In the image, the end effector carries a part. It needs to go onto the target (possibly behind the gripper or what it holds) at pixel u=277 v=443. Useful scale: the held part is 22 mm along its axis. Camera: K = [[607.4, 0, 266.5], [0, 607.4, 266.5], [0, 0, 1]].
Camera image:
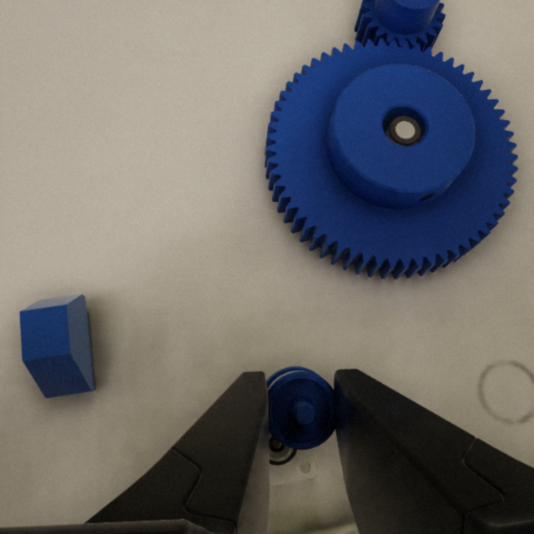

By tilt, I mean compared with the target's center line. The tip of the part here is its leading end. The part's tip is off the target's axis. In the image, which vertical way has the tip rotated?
Up
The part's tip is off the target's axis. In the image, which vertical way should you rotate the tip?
Down
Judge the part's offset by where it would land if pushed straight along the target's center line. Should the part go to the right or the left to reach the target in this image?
The left
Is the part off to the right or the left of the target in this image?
The right
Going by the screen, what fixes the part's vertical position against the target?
Bring it lower
